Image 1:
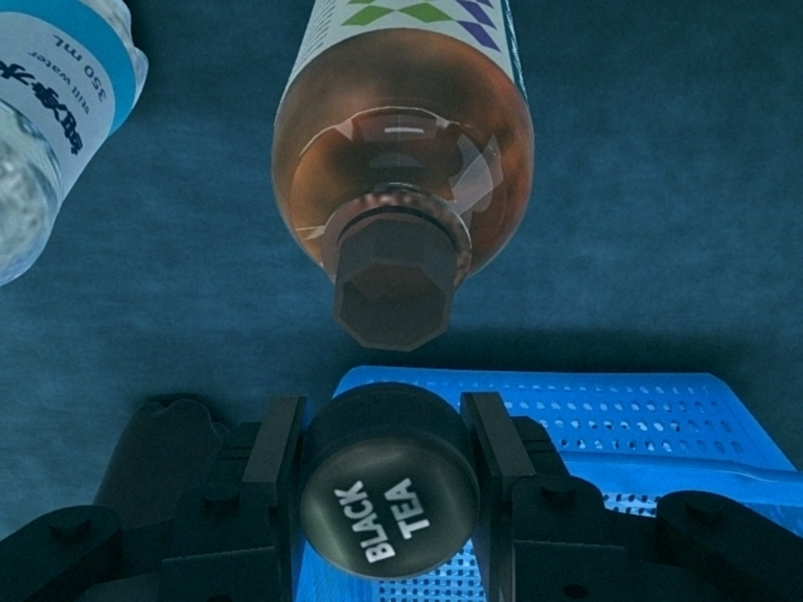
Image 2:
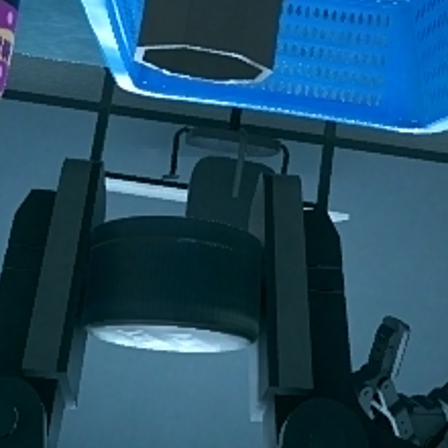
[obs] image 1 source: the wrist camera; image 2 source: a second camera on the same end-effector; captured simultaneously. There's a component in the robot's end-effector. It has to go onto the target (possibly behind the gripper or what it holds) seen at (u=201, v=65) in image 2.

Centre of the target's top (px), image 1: [392, 306]
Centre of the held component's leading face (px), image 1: [386, 455]
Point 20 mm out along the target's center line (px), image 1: [387, 378]
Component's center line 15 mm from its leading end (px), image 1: [388, 509]
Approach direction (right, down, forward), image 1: [0.04, -0.63, 0.78]
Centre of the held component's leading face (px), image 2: [176, 241]
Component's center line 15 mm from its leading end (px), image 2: [169, 330]
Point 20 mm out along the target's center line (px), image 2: [183, 182]
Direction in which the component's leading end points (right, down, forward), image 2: [0.07, -0.88, 0.47]
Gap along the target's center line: 29.6 mm
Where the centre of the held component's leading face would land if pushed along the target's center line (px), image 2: [201, 77]
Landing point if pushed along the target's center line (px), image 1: [394, 342]
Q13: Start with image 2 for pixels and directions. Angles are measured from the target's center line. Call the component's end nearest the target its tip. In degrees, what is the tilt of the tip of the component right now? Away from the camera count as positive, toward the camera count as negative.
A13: +15.3°
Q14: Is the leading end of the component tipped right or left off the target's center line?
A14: Left
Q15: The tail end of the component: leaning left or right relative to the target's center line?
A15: Right
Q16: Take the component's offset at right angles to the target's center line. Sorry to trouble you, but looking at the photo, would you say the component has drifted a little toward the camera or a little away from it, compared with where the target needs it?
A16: away
